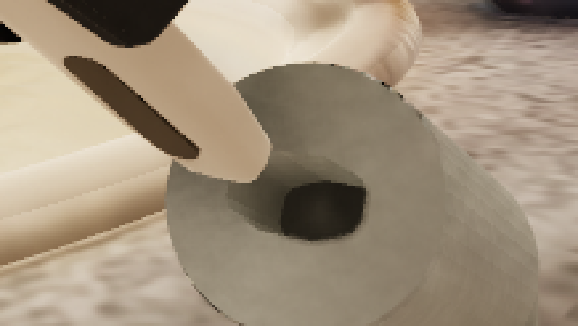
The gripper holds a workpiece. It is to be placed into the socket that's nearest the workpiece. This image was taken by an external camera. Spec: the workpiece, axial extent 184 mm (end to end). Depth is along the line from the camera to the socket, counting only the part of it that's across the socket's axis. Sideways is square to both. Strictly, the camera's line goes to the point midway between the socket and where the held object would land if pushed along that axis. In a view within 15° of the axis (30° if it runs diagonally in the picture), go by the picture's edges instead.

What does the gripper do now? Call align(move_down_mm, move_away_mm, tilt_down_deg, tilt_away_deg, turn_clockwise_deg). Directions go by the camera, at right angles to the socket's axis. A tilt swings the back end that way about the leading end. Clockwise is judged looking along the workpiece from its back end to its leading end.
align(-0.1, -2.5, 10, -12, 0)

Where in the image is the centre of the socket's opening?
[293, 194]

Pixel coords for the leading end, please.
[241, 167]

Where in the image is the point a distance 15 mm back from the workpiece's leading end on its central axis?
[157, 89]

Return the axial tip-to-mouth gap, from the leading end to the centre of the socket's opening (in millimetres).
7 mm

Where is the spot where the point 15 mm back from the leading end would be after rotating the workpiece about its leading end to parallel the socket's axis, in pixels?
[168, 127]

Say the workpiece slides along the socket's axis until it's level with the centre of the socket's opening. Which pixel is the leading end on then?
[271, 183]

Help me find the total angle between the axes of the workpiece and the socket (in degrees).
16°
